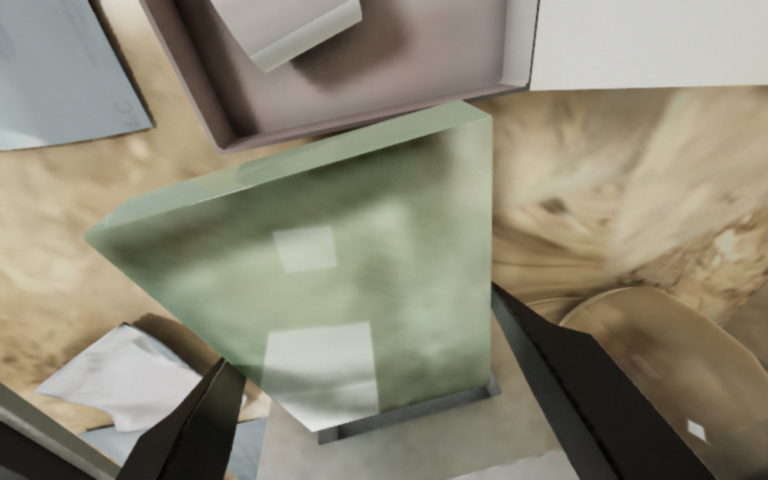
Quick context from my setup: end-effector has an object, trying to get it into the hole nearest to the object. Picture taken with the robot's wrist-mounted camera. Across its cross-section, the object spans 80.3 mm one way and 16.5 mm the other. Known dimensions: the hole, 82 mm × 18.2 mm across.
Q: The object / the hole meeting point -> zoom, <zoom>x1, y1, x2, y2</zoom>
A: <zoom>190, 50, 600, 460</zoom>
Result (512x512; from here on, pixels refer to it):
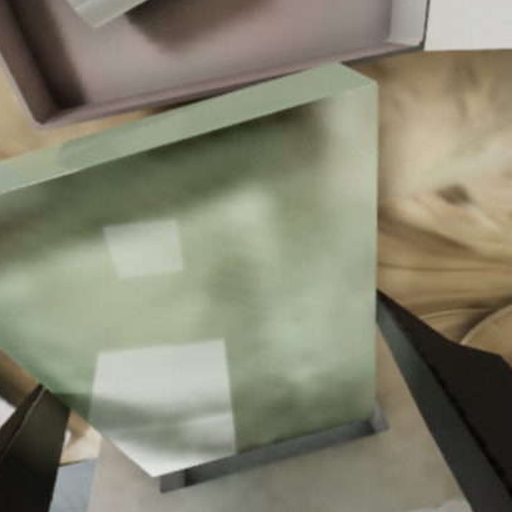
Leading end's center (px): (258, 424)
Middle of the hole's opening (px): (269, 434)
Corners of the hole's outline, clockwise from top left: (162, 439), (366, 382), (391, 429), (159, 494)
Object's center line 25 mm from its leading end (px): (242, 390)
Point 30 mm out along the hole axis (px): (252, 389)
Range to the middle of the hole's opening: 14.4 cm
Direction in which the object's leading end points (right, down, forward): [0.23, 0.76, 0.61]
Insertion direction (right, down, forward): [0.23, 0.80, 0.55]
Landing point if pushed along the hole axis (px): (260, 429)

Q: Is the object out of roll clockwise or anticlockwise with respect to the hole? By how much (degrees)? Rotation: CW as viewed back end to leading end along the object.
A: 1° clockwise

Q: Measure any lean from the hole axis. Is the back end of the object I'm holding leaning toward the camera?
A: Yes.

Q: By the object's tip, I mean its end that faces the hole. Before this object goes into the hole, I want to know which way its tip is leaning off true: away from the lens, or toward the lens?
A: Away from the lens

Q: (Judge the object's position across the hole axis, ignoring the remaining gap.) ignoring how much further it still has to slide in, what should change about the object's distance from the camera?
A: make it closer

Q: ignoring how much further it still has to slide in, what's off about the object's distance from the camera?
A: it's too far
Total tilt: 4°
